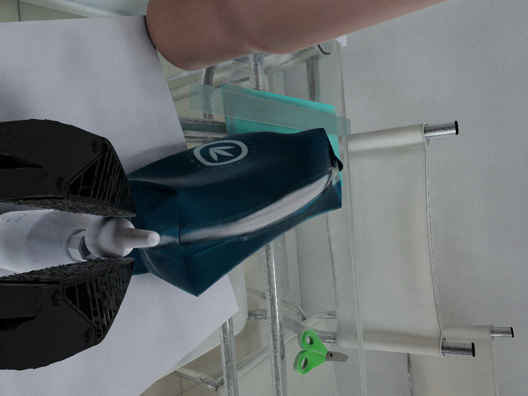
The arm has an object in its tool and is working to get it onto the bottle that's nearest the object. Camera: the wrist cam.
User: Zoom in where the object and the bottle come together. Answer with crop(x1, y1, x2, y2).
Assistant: crop(50, 170, 160, 280)
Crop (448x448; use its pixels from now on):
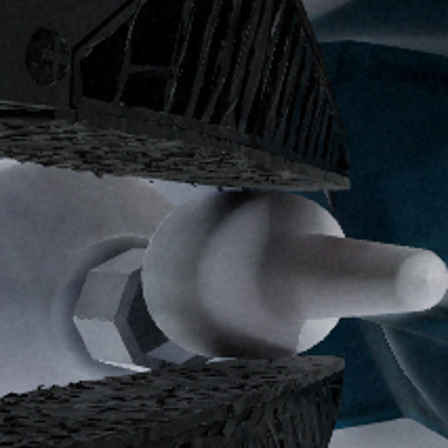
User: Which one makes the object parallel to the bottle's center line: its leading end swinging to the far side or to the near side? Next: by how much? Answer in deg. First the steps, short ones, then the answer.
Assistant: If it were straight, the object would be seen about 26° from end-on
It's seen about 27° from end-on
Its rear end leans 27 - 26 = 1° to the far side, so its leading end points to the near side
So: far side, 1 deg
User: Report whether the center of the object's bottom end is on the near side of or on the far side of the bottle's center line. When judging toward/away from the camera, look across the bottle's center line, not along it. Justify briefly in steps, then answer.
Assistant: Leading end at [219, 273], bottle at [177, 313]
Gap along the axis ≈ 3.6 mm
Pushed straight on, it lands at [205, 272]
Its miss has a component of 22.9 px to the far side
Scale that way ≈ 8.24 px/mm
Offset = 22.9 / 8.24 = 2.8 mm
So: far side
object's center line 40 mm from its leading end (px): [414, 279]
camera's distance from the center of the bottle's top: 21.0 cm
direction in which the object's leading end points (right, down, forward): [-0.75, 0.05, 0.66]
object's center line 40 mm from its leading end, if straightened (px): [408, 283]
